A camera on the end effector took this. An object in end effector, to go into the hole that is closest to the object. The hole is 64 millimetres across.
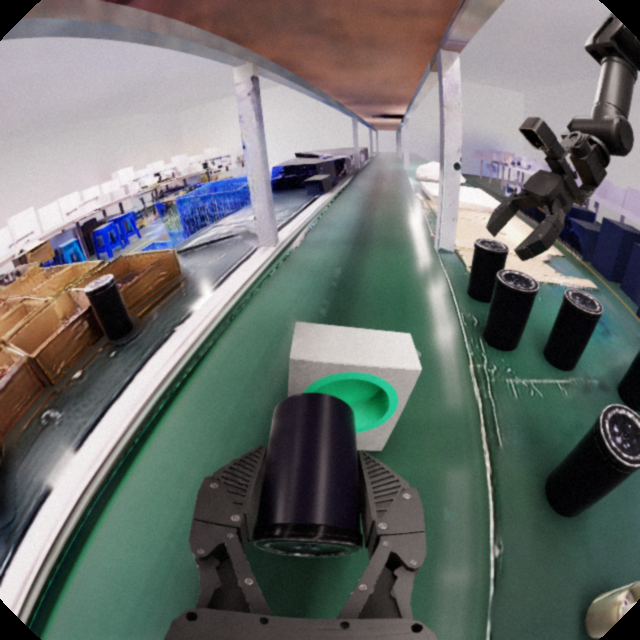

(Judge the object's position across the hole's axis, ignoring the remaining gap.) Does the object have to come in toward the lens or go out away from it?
out

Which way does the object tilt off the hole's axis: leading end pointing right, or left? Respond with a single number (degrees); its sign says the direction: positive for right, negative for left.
-0.2

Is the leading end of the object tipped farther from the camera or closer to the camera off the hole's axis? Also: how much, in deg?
0.6° closer
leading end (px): (314, 418)
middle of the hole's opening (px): (349, 407)
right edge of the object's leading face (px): (354, 418)
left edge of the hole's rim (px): (308, 406)
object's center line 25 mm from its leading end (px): (312, 446)
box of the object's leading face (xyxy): [273, 392, 355, 438]
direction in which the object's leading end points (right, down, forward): [0.03, -0.58, 0.81]
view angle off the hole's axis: 51.9°
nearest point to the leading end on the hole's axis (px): (349, 419)
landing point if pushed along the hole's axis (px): (314, 405)
